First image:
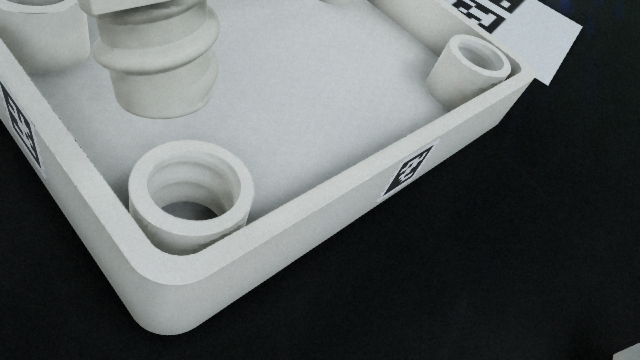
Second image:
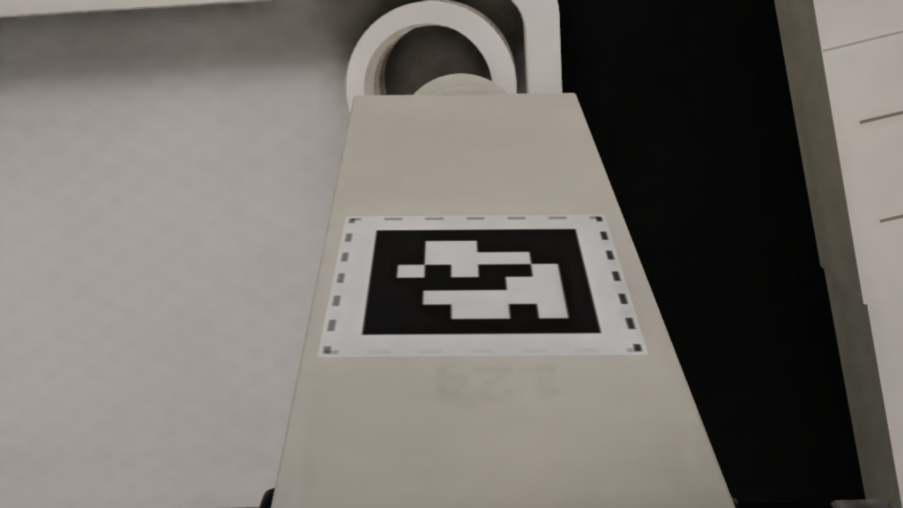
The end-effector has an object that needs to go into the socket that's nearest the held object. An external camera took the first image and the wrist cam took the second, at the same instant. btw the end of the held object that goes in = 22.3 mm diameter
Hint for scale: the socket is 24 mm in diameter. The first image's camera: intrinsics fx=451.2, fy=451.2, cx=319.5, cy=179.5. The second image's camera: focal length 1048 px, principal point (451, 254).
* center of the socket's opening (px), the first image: (195, 183)
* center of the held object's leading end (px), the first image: (166, 95)
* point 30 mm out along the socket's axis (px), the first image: (206, 100)
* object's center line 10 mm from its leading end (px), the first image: (159, 51)
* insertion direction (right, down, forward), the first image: [-0.28, 0.62, 0.73]
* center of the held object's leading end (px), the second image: (460, 131)
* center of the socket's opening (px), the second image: (428, 89)
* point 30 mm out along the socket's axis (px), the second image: (414, 106)
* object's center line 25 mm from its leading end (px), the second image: (464, 193)
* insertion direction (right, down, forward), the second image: [0.05, -0.25, 0.97]
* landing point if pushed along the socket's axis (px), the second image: (467, 110)
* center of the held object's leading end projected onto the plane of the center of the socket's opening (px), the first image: (162, 182)

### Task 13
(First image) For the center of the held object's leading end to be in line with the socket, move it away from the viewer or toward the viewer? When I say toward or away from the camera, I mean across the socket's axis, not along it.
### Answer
away

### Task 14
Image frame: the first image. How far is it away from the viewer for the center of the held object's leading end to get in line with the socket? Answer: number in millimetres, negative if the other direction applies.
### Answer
0.6

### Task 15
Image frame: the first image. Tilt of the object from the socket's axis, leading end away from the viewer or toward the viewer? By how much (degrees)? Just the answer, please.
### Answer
9° toward

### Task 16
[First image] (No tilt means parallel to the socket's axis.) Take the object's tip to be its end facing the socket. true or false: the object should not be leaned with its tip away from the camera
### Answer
false
